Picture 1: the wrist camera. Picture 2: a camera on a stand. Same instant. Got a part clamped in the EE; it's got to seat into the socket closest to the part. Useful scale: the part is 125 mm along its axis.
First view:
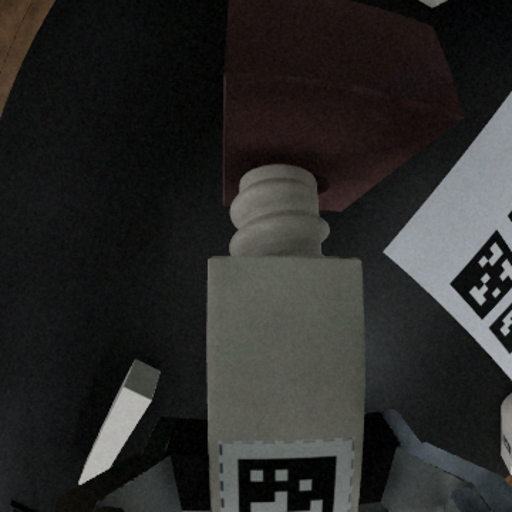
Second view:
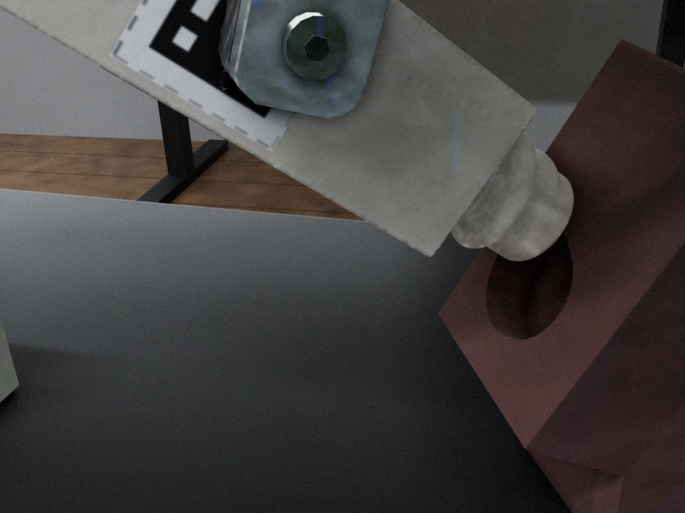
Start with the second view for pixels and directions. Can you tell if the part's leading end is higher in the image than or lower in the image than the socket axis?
Higher
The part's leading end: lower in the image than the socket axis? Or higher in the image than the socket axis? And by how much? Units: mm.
12 mm higher
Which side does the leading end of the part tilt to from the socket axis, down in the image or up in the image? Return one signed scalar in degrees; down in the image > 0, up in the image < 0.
7
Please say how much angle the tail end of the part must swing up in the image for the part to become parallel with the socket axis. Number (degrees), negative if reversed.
-7
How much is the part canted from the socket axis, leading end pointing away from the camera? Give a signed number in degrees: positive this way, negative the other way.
1
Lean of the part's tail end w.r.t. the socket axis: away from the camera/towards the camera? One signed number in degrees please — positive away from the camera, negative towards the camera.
-1
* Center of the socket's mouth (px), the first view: (288, 185)
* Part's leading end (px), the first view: (278, 183)
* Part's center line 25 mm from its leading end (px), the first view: (280, 272)
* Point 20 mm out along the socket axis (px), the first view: (289, 248)
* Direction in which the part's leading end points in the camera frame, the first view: [-0.01, -1.00, 0.07]
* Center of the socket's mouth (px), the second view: (529, 278)
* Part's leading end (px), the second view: (534, 217)
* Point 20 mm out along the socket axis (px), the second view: (454, 248)
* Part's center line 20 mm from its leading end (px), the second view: (466, 171)
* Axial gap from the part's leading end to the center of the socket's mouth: 4 mm
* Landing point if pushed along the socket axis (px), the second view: (547, 223)
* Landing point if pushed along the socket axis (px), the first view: (277, 169)
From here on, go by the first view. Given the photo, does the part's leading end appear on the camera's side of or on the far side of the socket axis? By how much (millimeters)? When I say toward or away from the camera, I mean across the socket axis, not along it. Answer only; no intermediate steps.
12 mm to the camera's side
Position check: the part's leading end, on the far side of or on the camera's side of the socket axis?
Camera's side
